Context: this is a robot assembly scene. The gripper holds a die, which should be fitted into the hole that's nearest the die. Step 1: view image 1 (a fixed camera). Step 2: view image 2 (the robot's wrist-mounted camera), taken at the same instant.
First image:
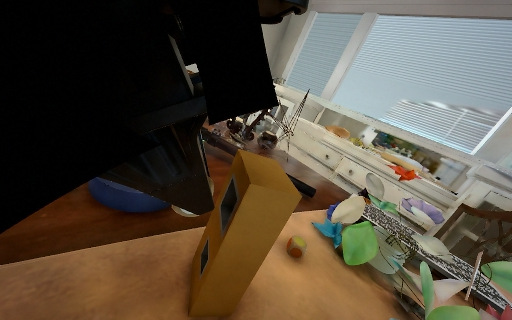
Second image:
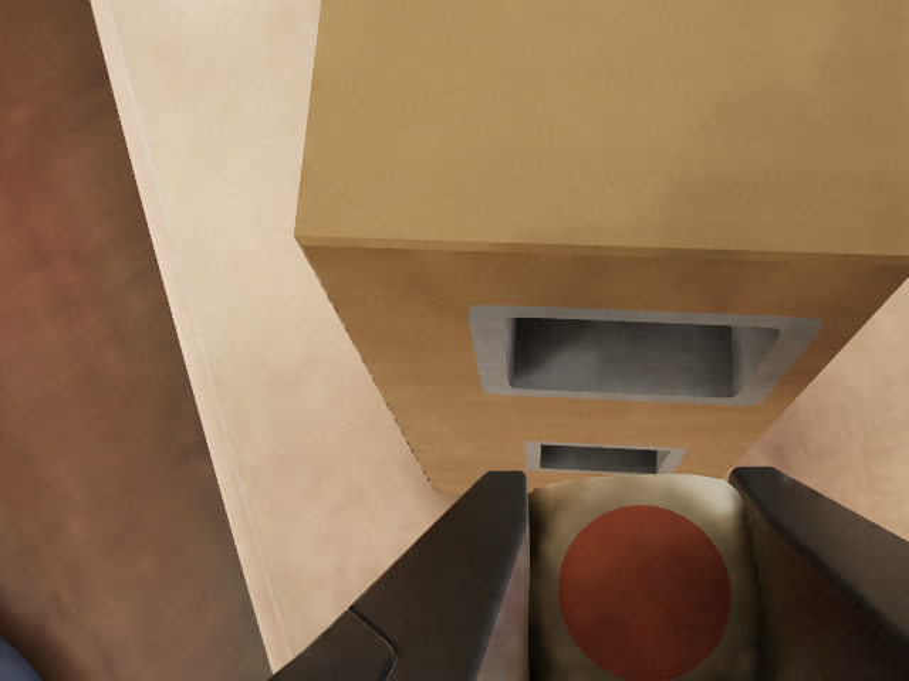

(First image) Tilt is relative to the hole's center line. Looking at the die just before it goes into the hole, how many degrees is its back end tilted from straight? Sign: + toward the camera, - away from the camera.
+4°
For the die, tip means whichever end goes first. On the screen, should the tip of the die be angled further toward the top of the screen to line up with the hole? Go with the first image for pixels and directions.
No
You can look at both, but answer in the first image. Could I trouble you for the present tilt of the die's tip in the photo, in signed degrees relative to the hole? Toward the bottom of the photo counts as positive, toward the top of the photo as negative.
-4°
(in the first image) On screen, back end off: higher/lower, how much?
Lower, 4°
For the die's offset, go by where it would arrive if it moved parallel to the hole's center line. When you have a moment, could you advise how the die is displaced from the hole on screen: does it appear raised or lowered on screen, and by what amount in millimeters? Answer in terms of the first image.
Raised, 2.5 mm
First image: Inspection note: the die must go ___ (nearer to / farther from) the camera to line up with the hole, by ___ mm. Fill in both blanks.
Farther from, 1.2 mm
